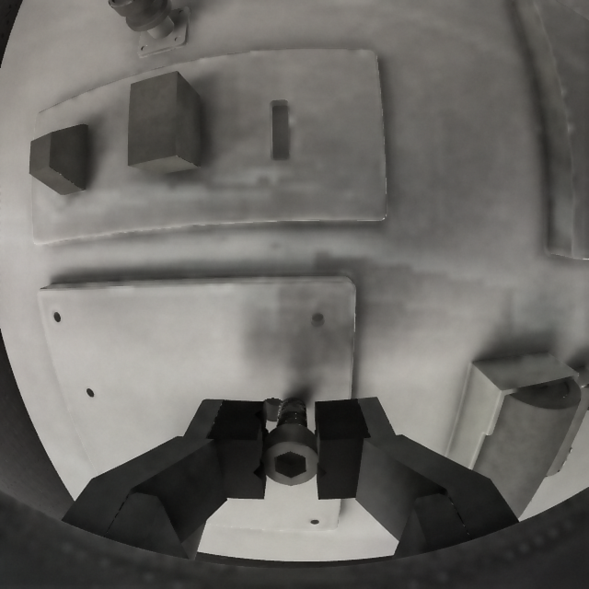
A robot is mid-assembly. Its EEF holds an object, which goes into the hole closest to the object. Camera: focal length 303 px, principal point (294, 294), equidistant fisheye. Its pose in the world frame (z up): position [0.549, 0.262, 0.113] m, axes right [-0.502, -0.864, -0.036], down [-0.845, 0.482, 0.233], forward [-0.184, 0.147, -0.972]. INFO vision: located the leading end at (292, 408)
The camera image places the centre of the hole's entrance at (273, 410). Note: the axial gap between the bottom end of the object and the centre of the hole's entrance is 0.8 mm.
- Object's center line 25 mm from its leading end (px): (290, 456)
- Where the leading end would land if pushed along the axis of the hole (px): (292, 407)

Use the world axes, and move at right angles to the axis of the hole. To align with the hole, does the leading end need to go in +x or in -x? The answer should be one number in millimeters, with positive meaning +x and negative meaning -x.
2

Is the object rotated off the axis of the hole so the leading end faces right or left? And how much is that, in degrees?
Left, 0.5°

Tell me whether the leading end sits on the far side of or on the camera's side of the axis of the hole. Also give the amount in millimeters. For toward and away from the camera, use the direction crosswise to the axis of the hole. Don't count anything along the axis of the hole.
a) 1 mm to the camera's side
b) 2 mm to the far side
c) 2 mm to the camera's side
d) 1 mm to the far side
c

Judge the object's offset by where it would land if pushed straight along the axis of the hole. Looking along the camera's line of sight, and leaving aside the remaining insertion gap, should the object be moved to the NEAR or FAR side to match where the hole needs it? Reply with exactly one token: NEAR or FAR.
FAR

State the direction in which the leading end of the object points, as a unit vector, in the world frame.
[-0.11, 0.10, -0.99]
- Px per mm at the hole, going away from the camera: 2.6
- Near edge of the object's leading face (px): (294, 396)

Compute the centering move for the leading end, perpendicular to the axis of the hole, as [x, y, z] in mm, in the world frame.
[1.6, 5.7, 0.0]
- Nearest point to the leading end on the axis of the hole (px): (273, 411)

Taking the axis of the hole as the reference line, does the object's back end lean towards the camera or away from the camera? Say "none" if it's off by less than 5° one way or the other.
Towards

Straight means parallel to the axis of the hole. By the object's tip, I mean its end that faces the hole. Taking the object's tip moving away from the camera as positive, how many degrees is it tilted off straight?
8.5°
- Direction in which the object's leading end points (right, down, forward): [0.01, -0.09, 1.00]
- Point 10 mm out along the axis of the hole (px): (270, 430)
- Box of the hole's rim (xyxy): [259, 398, 288, 421]
